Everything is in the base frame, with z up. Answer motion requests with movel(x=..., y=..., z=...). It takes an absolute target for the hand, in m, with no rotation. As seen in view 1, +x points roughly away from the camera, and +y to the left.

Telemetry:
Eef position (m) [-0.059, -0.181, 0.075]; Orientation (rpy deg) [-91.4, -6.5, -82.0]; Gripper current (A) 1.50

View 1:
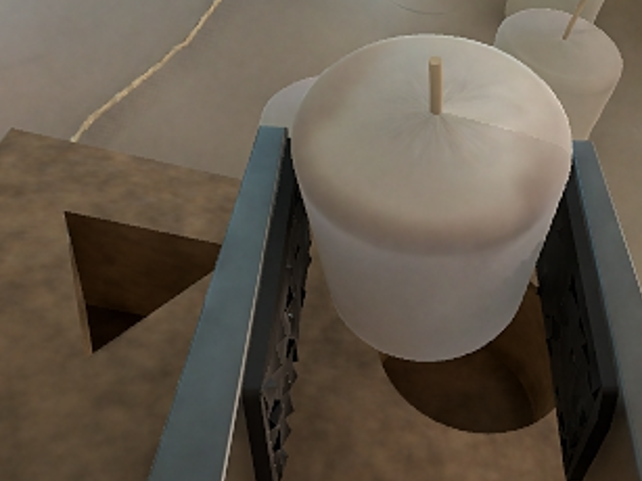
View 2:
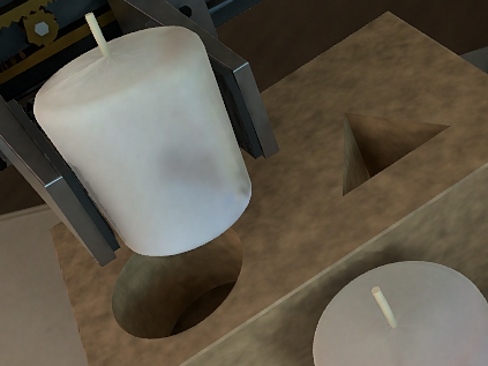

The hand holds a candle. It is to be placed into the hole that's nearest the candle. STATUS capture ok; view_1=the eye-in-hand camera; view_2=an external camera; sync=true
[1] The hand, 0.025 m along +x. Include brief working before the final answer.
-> Now at [-0.059, -0.181, 0.075]
Move by [0.025, 0.000, 0.000]
x: -0.059 + 0.025 = -0.034
y: -0.181 + 0.000 = -0.181
z: 0.075 + 0.000 = 0.075
Final answer: movel(x=-0.034, y=-0.181, z=0.075)

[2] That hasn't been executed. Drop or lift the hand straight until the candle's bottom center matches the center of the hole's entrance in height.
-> movel(x=-0.059, y=-0.181, z=0.060)
